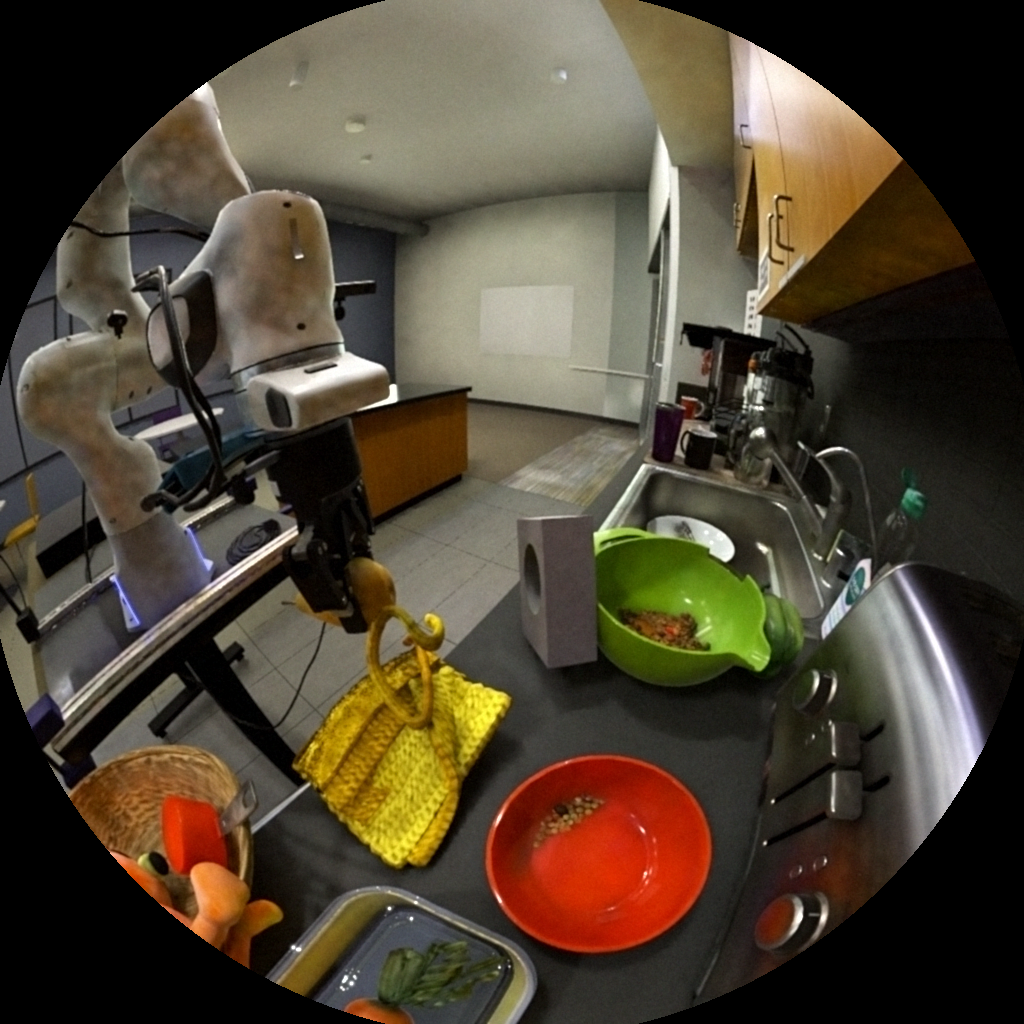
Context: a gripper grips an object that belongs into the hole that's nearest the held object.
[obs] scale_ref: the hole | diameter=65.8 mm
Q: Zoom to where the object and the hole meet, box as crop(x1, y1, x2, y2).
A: crop(190, 350, 640, 800)
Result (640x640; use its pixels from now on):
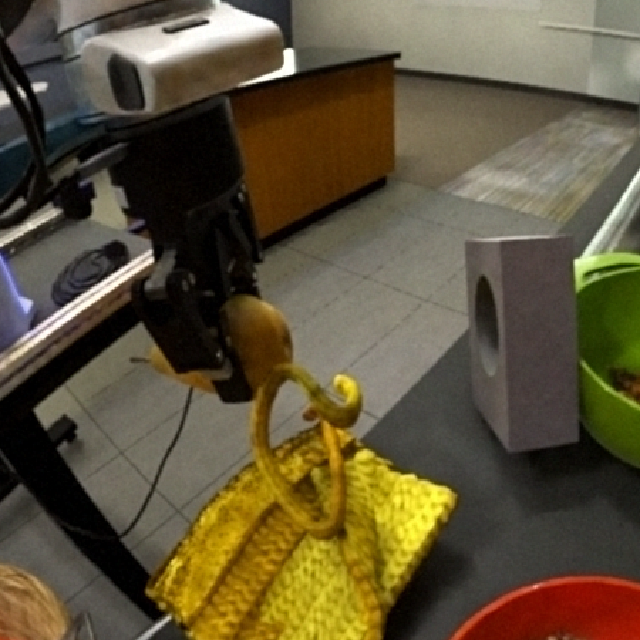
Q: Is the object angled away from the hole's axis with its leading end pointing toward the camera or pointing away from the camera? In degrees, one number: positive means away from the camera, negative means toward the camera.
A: -6
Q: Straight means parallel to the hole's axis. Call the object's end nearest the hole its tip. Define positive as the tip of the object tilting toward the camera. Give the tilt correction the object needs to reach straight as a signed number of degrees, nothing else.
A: -6
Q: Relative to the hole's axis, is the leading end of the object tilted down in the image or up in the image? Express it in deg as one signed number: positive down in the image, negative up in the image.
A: -5
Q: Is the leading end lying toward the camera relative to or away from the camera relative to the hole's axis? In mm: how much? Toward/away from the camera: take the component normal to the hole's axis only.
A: Hard to tell from this view: probably between 3.0 mm toward and 15.0 mm away. I'd look again from closer, or from another side.
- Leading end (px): [287, 341]
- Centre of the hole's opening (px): [486, 325]
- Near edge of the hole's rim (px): [498, 324]
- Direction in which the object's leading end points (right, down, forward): [0.98, -0.17, 0.09]
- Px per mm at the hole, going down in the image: 1.5
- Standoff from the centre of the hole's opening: 127.0 mm
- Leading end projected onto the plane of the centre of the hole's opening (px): [485, 328]
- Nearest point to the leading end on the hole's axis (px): [287, 339]
